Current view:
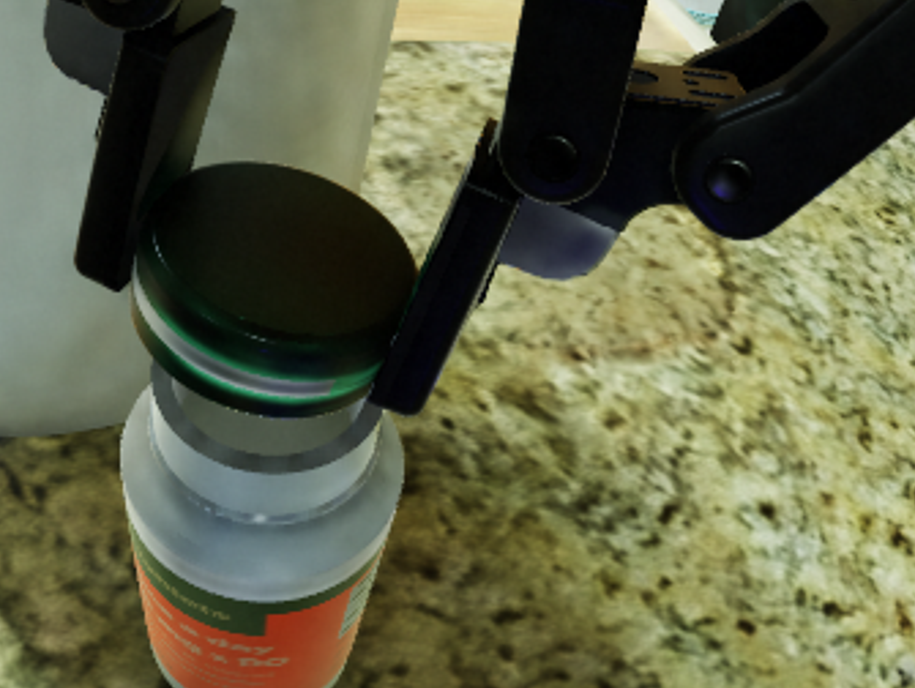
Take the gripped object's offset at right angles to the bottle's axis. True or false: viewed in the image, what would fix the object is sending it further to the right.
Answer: True

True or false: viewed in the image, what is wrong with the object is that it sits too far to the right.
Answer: False

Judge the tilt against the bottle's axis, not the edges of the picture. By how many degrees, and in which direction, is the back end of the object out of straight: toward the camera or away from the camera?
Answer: 4.4°, away from the camera

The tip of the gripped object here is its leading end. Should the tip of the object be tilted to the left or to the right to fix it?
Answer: The tip should be tilted to the right.
